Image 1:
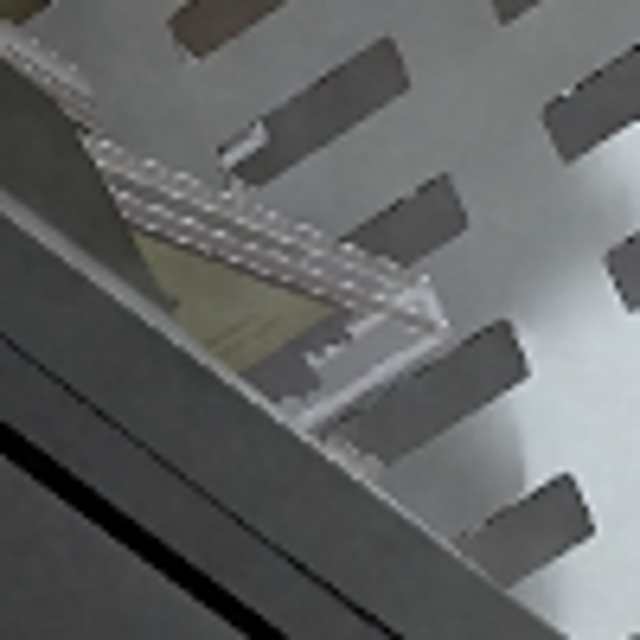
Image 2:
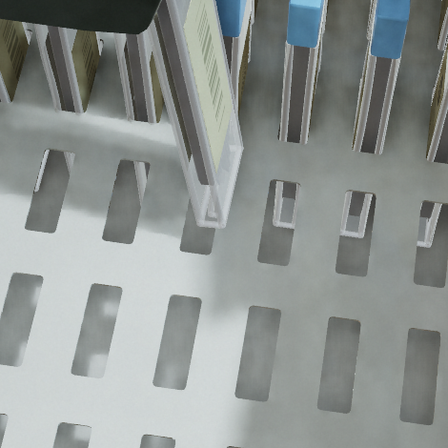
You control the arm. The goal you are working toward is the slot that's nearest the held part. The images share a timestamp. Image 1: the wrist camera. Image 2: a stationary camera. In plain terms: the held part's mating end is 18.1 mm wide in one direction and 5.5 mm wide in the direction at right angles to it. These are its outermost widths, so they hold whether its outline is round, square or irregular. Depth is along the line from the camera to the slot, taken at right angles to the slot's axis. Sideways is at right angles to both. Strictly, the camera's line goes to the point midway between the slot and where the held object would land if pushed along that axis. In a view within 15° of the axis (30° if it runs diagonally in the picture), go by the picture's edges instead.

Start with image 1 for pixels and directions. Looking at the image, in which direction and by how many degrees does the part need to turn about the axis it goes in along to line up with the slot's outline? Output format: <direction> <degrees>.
counterclockwise 1.5
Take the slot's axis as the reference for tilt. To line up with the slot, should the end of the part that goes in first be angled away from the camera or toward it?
toward
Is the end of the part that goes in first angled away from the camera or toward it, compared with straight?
away
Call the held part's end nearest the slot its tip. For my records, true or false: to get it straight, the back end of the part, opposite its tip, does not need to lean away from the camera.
False
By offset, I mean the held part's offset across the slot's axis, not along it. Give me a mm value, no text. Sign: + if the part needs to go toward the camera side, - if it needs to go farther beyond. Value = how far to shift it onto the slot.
3.8
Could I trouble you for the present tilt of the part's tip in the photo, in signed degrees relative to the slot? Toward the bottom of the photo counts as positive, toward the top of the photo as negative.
-6.5°
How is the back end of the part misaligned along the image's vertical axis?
Tilted down
